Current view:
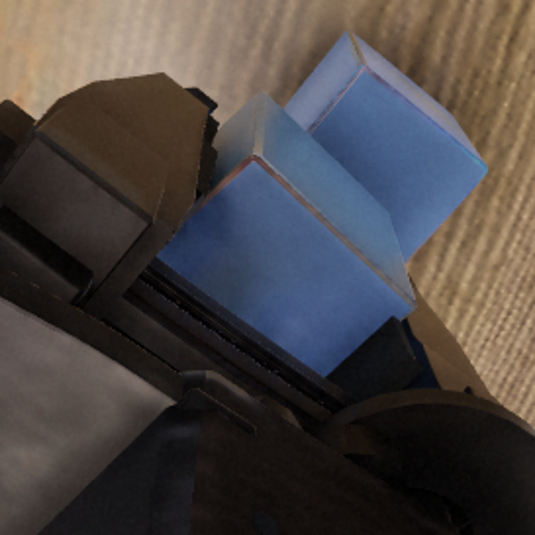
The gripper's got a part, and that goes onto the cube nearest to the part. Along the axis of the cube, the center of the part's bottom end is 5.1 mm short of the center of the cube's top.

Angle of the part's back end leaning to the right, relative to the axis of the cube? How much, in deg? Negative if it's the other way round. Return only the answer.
0
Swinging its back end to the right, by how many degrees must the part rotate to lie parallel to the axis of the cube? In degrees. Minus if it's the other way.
0
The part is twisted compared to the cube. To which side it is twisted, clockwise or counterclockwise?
Clockwise
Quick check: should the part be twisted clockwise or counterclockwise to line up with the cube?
counterclockwise
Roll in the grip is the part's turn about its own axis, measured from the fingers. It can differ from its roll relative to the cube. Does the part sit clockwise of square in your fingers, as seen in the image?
Yes
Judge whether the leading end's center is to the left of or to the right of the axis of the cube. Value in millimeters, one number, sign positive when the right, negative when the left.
-18.4
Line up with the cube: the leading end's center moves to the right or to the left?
Right
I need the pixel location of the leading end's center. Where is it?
[260, 212]
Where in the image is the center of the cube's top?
[372, 187]
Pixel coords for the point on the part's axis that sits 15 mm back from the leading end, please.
[257, 254]
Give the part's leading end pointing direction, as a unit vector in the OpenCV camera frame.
[0.06, -0.36, 0.93]
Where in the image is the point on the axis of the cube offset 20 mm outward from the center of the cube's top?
[387, 245]
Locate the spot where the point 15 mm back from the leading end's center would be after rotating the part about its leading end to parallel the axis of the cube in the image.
[257, 257]
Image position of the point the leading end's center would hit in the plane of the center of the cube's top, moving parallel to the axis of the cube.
[261, 198]
